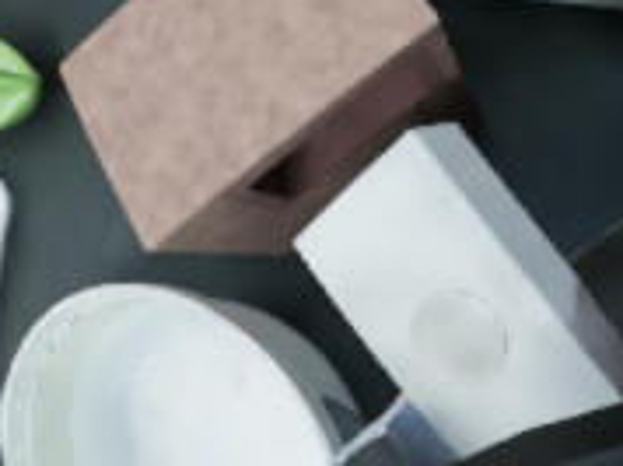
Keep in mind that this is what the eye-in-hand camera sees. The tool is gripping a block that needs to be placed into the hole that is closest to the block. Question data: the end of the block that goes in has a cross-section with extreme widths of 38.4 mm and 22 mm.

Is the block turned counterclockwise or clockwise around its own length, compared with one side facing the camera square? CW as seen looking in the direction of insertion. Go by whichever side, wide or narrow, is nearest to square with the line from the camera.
counterclockwise
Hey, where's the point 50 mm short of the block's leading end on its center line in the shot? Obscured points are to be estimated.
(519, 370)
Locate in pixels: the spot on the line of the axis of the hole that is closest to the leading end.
(372, 178)
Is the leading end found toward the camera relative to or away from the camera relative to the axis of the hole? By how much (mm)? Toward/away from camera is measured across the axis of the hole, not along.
Unclear from this view: probably between 0 mm and 10 mm away. A closer look or another angle would help.
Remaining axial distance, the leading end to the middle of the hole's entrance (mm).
11 mm
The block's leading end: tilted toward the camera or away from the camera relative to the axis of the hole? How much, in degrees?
toward, 1 degree
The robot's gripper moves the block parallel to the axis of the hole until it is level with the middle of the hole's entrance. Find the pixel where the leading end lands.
(344, 140)
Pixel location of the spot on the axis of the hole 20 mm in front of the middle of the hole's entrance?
(396, 213)
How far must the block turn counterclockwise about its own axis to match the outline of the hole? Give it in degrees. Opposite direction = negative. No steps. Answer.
-21
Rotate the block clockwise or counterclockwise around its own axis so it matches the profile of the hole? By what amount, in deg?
clockwise, 21 degrees
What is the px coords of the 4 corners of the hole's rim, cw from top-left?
(245, 188), (408, 61), (429, 92), (290, 199)
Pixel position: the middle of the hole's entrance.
(343, 136)
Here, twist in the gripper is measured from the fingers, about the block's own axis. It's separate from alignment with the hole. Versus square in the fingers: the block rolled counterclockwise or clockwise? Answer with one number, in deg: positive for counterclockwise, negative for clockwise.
15
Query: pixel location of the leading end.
(372, 180)
